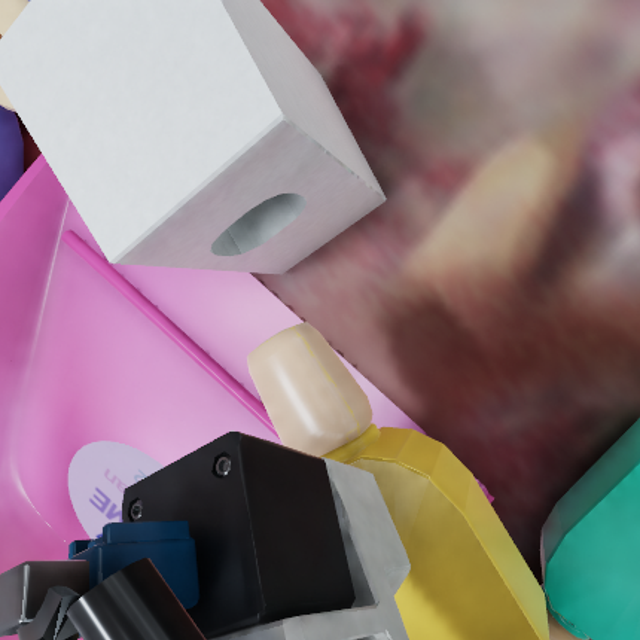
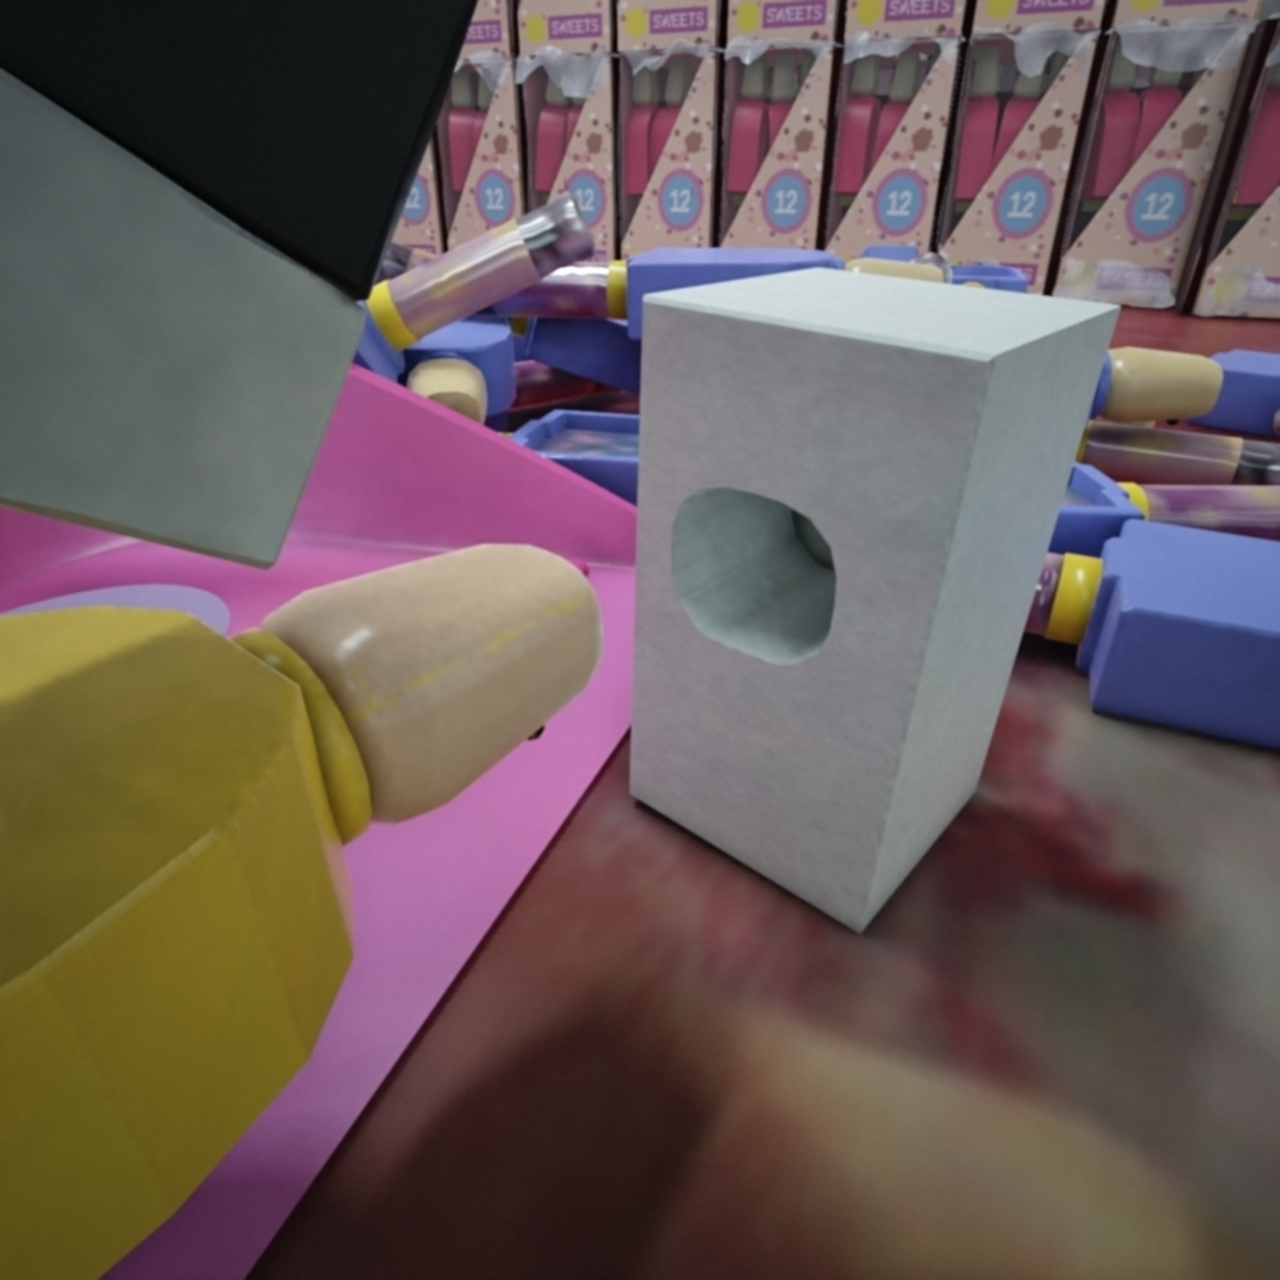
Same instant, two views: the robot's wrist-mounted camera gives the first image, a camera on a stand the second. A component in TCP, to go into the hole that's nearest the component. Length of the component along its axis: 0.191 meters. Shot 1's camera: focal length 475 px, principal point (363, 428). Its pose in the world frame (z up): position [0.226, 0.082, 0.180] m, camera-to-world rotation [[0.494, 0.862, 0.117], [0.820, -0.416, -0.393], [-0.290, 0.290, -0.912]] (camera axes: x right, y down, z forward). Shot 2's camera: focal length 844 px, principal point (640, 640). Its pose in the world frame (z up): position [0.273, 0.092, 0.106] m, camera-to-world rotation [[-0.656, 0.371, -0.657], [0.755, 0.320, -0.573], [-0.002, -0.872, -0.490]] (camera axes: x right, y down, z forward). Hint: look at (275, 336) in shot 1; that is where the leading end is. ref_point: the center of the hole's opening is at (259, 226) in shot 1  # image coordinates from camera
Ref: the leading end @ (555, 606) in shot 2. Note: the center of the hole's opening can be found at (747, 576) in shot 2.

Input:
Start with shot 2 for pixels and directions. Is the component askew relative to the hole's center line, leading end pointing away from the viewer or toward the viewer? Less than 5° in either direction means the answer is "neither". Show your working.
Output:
Leading end at (555, 606)
50 mm back along its center line: (161, 807)
If it were straight, that would be at (157, 796)
The difference has a component of 1.7 px away from the viewer
At about 2.35 px/mm, that's 1.7 / 2.35 = 0.7 mm
Its back end leans asin(0.7 / 50) = 1° that way, so its leading end points toward the viewer
Final answer: neither
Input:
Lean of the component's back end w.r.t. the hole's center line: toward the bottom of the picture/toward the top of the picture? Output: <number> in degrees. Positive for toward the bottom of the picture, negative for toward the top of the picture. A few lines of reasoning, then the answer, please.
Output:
Leading end at (555, 606)
50 mm back along its center line: (161, 807)
If it were straight, that would be at (157, 796)
The difference has a component of 11.2 px toward the bottom of the picture
At about 11.01 px/mm, that's 11.2 / 11.01 = 1.0 mm
Its back end leans asin(1.0 / 50) = 1° that way, so its leading end points toward the top of the picture
Final answer: 1
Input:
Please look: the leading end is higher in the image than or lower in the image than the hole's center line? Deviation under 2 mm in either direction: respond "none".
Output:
Higher
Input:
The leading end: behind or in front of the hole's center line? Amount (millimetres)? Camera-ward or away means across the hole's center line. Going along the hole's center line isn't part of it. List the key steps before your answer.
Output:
Shot 2: leading end at (555, 606), hole at (747, 576)
Shot 1: leading end at (275, 336), hole at (259, 226)
Let g be the gap along the axis, d the offset away from shot 2's camera, and s the offset downward in shot 2
s ≈ -8.3 mm
In shot 2 it looks 23.4 mm out along the axis: 0.65 g + 0.76 d + 0.04 s = 23.4
In shot 1 it looks 26.3 mm out along the axis: 0.95 g + 0.28 d + 0.16 s = 26.3
Solving: g = 26.6 mm, d = 8.5 mm
Final answer: Behind, 8.5 mm
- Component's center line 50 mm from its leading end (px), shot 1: (363, 484)
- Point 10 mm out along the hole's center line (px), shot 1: (278, 260)
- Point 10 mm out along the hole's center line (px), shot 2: (705, 599)
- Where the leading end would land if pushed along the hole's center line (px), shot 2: (683, 545)
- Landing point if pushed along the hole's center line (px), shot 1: (225, 250)
